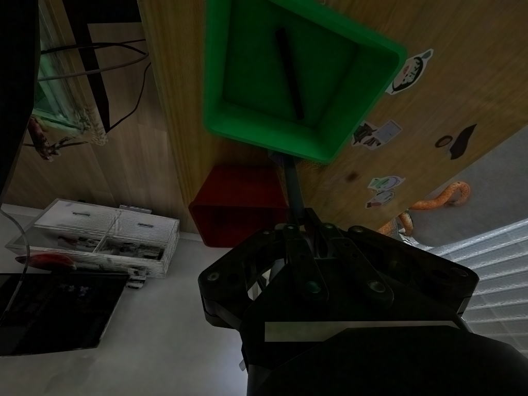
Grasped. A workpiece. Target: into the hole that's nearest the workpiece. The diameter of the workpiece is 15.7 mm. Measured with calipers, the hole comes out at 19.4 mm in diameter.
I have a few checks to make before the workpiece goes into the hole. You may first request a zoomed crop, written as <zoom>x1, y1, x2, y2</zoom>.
<zoom>250, 110, 350, 210</zoom>
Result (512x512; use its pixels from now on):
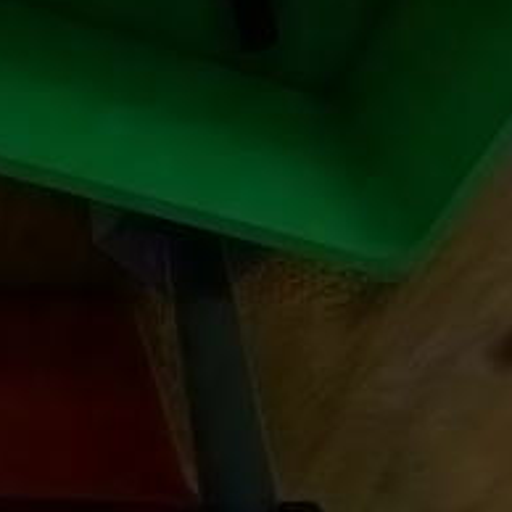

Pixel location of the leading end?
(192, 240)

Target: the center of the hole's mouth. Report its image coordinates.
(183, 249)

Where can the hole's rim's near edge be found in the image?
(177, 219)

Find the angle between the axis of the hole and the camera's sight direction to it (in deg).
36.2 degrees

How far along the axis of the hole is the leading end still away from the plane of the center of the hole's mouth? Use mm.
2.6 mm

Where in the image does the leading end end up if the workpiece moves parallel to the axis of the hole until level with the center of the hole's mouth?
(191, 234)

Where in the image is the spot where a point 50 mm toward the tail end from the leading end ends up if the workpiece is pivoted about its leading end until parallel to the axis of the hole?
(217, 366)

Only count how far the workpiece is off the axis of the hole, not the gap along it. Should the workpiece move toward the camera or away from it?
away

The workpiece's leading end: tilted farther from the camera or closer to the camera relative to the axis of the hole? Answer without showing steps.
Closer

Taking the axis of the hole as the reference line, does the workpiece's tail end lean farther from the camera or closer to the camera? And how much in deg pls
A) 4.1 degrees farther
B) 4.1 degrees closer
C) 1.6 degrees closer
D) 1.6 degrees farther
D
